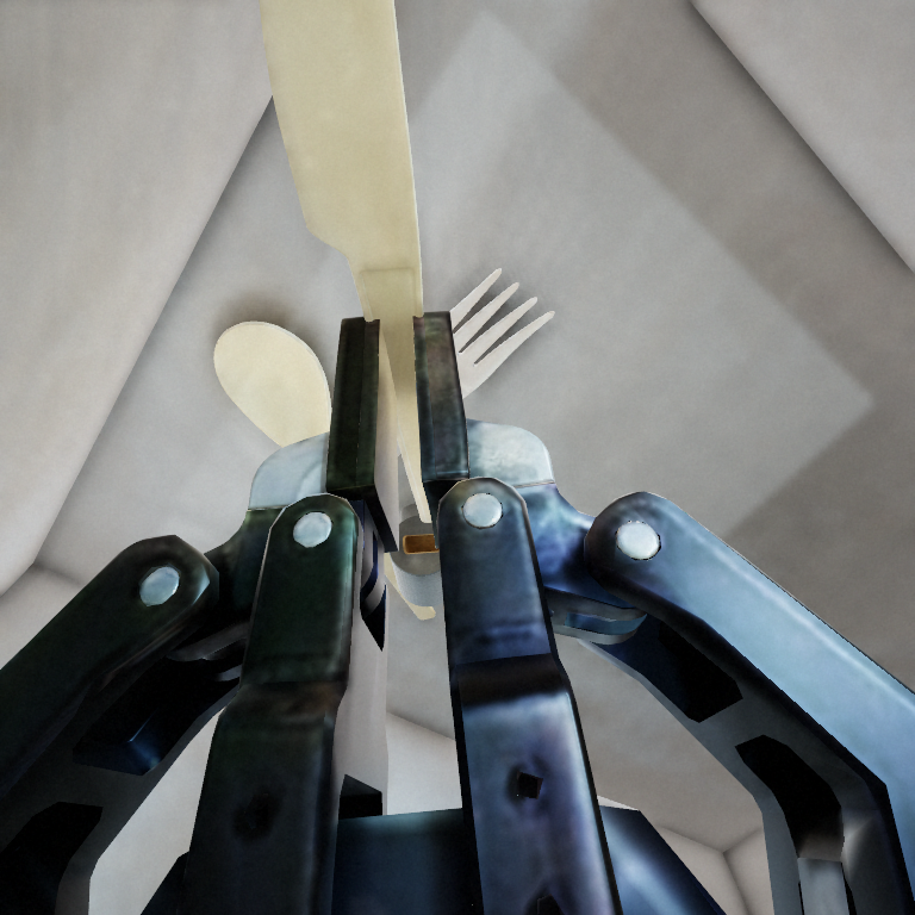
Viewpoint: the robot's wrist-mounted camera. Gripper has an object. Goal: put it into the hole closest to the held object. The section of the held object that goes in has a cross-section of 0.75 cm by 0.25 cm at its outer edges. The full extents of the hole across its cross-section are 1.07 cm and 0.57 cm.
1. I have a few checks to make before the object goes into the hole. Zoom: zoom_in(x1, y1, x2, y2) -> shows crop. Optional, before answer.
zoom_in(390, 470, 510, 590)
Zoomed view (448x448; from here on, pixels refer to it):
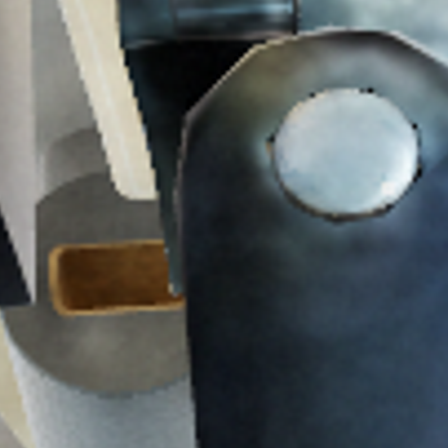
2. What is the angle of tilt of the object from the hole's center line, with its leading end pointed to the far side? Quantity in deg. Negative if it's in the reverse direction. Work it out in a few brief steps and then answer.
If it were straight, the object would be seen about 29° from end-on
It's seen about 29° from end-on
Its tail end leans 29 - 29 = 0°
=> 0
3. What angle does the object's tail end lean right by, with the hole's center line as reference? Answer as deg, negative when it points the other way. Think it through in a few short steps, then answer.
Leading end at [160, 185]
10 mm back along its center line: [149, 120]
If it were straight, that would be at [153, 119]
The difference has a component of 4.7 px left
At about 13.57 px/mm, that's 4.7 / 13.57 = 0.3 mm
Its tail end leans asin(0.3 / 10) = 2° that way, so its leading end points right
=> -2
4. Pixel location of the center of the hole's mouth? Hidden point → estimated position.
[121, 276]
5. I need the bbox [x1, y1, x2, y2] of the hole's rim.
[56, 241, 187, 312]
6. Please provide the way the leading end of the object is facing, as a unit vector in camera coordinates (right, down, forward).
[0.05, 0.57, 0.82]
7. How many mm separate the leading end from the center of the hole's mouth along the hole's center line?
14.4 mm
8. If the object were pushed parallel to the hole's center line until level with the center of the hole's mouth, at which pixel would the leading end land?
[169, 269]
